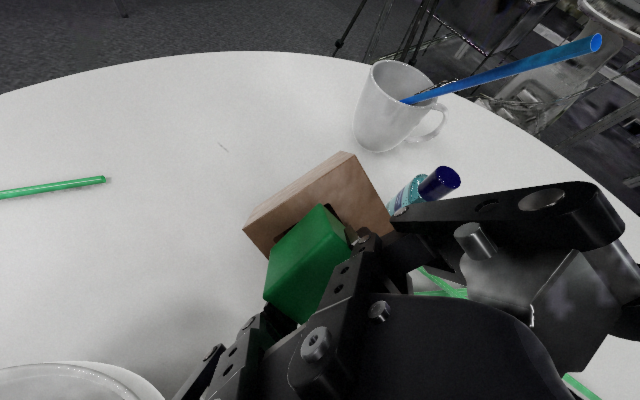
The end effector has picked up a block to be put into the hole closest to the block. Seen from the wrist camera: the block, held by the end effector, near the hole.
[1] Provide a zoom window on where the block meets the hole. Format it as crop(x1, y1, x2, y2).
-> crop(230, 170, 390, 330)
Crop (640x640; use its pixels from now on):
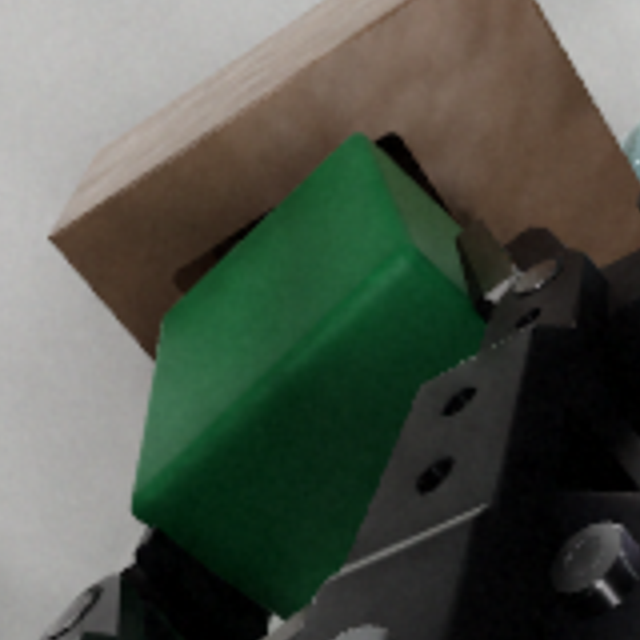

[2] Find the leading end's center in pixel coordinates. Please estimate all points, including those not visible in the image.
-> (353, 307)

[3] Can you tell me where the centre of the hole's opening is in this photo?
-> (354, 302)

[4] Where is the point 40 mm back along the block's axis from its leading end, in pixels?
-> (388, 447)

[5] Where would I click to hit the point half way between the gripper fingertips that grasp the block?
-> (369, 368)

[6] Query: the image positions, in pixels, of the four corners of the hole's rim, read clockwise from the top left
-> (167, 276), (394, 128), (527, 327), (317, 459)

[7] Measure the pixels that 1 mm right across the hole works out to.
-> 5.2

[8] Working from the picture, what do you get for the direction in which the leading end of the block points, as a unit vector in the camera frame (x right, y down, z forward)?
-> [-0.13, -0.28, 0.95]

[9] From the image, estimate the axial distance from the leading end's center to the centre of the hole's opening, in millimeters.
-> 7 mm

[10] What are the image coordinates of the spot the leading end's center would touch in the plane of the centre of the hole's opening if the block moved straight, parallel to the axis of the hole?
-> (349, 288)

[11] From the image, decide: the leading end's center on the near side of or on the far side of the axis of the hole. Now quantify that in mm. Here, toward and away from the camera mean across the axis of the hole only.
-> near side, 3 mm

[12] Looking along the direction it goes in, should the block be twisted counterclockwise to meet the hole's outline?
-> No.

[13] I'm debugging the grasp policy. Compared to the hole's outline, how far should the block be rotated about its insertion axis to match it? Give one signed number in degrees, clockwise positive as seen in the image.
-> 11°

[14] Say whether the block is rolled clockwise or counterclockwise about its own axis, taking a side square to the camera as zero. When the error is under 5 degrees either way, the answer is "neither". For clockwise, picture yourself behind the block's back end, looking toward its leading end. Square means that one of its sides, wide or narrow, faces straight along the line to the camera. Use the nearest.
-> counterclockwise

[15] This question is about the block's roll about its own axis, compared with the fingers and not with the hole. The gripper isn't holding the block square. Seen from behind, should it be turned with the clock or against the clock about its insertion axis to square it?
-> It should be turned with the clock.

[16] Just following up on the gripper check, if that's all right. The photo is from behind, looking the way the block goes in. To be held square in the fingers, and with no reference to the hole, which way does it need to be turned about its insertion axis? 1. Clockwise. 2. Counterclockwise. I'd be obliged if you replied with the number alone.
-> 1
